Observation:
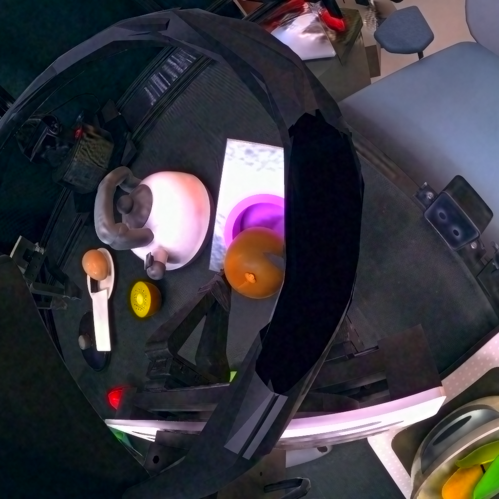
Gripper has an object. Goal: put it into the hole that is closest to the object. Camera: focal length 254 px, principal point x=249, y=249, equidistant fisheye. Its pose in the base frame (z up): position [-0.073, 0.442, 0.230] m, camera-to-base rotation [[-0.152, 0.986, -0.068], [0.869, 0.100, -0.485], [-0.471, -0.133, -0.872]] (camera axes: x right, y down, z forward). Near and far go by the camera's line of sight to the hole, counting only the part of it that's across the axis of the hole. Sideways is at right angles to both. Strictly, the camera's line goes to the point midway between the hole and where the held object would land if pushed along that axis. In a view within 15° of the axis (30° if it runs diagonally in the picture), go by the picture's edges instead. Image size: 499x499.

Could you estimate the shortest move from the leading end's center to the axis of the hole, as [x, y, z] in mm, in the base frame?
[-13.2, 4.1, 5.4]
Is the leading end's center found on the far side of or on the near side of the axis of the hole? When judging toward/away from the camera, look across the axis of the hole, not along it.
far side
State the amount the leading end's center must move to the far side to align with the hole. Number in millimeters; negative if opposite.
-14.3
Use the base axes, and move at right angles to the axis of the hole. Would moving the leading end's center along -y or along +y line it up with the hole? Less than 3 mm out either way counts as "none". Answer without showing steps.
+y
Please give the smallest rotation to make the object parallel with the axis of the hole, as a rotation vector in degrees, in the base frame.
[0, 0, 0]
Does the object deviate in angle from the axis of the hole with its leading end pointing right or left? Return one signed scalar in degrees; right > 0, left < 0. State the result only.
0
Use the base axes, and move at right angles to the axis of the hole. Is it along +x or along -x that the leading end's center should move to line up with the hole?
-x
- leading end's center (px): x=262, y=257
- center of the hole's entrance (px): x=266, y=238
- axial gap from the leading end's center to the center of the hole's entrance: 0.4 mm
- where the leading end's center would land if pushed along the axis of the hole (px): x=262, y=257
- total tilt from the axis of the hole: 0 degrees
